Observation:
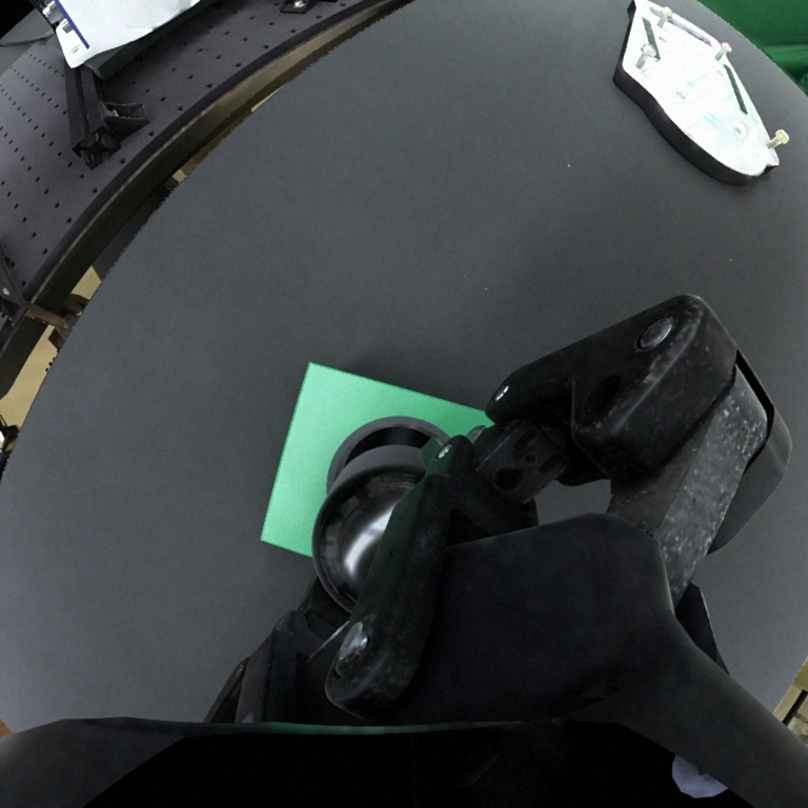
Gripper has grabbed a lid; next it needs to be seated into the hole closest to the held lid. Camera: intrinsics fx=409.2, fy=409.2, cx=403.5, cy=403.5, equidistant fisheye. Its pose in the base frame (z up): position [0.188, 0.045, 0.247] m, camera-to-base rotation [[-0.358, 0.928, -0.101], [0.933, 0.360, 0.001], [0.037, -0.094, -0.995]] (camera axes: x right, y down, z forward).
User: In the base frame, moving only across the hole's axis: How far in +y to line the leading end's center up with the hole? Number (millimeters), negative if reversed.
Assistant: -1.7
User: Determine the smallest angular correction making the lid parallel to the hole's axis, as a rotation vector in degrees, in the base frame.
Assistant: [2, -8, 0]
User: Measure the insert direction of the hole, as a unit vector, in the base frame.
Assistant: [0.00, 0.00, -1.00]
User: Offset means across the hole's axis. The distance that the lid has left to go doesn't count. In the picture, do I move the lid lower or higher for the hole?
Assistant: Move it higher in the picture.
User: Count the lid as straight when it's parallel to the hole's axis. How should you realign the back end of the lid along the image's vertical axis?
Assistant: Tilt it up
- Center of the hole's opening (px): (399, 488)
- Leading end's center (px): (396, 512)
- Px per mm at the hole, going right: 2.4
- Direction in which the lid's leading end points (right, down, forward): [-0.02, -0.05, 1.00]
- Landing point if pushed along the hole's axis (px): (396, 507)
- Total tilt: 8.4°
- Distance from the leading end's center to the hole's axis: 8.1 mm
